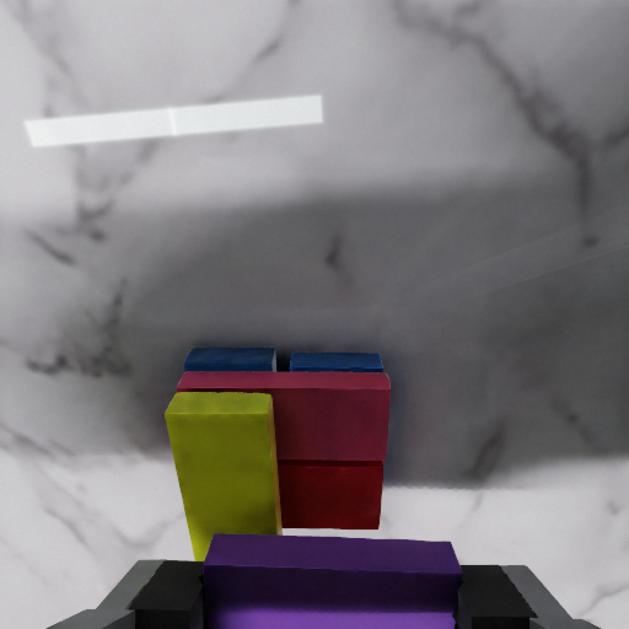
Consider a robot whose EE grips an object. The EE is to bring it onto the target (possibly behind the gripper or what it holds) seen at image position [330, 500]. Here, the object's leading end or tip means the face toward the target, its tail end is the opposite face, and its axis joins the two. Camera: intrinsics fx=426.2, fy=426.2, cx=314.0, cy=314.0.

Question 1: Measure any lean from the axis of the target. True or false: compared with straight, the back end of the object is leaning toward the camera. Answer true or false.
true

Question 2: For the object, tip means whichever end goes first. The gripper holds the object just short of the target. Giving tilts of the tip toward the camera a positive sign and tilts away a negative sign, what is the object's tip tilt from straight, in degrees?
-7°

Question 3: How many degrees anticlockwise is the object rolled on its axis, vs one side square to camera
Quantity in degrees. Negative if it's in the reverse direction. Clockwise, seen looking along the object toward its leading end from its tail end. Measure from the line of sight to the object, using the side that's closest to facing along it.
-1

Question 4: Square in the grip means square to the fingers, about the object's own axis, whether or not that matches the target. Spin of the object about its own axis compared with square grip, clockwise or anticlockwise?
clockwise
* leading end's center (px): (330, 577)
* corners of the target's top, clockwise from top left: (277, 466), (385, 467), (380, 531), (281, 529)
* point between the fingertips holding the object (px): (329, 597)
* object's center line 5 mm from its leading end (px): (330, 602)
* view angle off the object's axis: 49°
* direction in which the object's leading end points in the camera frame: [0.03, -0.30, 0.95]
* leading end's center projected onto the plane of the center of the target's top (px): (330, 499)
